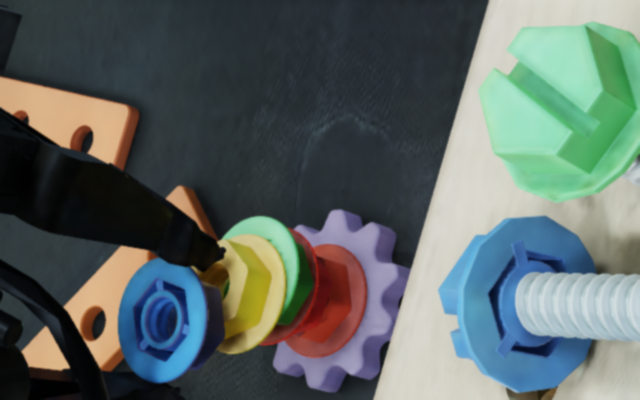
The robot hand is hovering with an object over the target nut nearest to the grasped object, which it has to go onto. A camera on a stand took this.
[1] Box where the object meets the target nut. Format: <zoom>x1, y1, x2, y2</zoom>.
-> <zoom>40, 130, 310, 400</zoom>
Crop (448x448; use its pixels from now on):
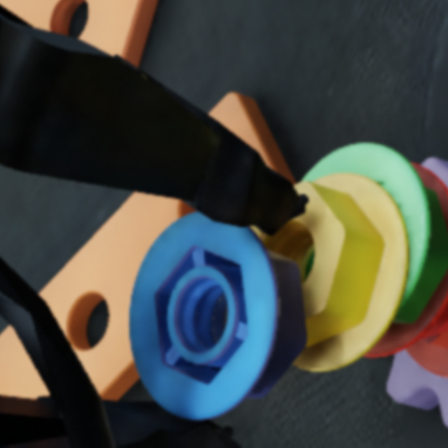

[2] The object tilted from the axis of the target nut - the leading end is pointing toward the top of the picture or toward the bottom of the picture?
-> Up

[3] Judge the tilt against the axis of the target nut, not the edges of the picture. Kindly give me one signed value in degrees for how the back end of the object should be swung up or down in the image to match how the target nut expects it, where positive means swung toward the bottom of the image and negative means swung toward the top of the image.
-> -7°

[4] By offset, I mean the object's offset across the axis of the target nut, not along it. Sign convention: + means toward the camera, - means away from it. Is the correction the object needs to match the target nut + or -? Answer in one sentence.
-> The correction is +.

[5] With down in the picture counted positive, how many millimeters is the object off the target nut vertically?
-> 11 mm

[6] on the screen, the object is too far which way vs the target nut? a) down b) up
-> a

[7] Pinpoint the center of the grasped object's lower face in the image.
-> (253, 319)

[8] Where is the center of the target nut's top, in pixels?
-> (285, 258)

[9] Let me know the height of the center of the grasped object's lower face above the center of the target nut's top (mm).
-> 1 mm

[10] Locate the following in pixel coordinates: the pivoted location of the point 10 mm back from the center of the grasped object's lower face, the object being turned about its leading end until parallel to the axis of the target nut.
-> (211, 308)

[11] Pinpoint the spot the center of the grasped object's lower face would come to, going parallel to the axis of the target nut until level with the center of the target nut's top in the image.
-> (259, 321)
